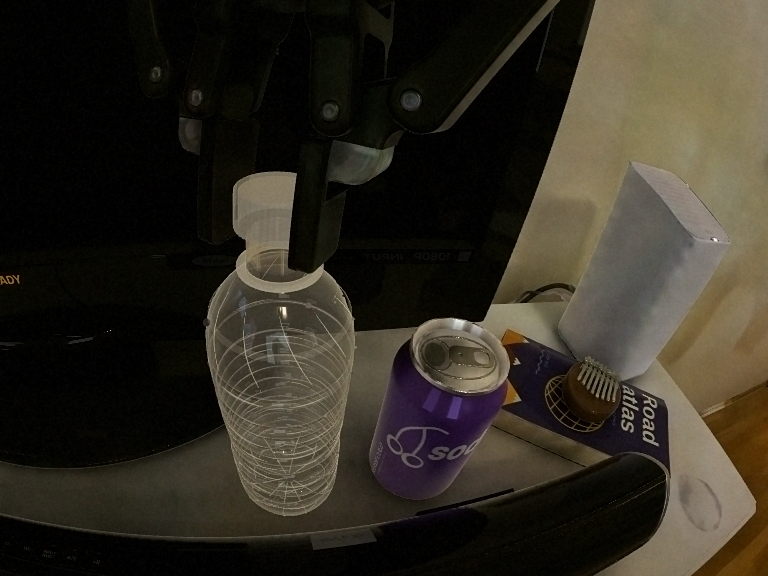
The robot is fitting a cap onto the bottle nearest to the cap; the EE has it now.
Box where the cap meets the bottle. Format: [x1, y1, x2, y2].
[200, 160, 340, 300]
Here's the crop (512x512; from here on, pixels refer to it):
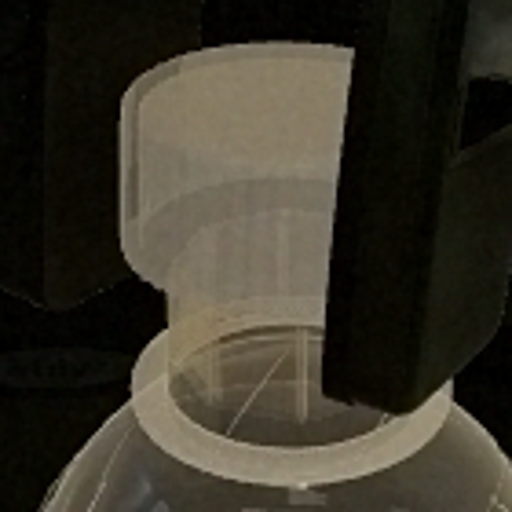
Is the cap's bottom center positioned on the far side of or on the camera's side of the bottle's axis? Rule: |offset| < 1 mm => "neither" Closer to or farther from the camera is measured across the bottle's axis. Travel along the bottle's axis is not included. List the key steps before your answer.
Bottom at (285, 236), bottle at (292, 265)
Gap along the axis ≈ 6.6 mm
Pushed straight on, it lands at (283, 301)
Its miss has a component of 36.1 px towards the camera
Scale that way ≈ 5.45 px/mm
Offset = 36.1 / 5.45 = 6.6 mm
Final answer: camera's side
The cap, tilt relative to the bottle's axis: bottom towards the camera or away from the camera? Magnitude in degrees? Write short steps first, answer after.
If it were straight, the cap would be seen about 62° from end-on
It's seen about 64° from end-on
Its back end leans 64 - 62 = 2° away from the camera, so its bottom points towards the camera
Final answer: 2° towards
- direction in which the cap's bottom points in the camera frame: [-0.16, 0.81, 0.56]
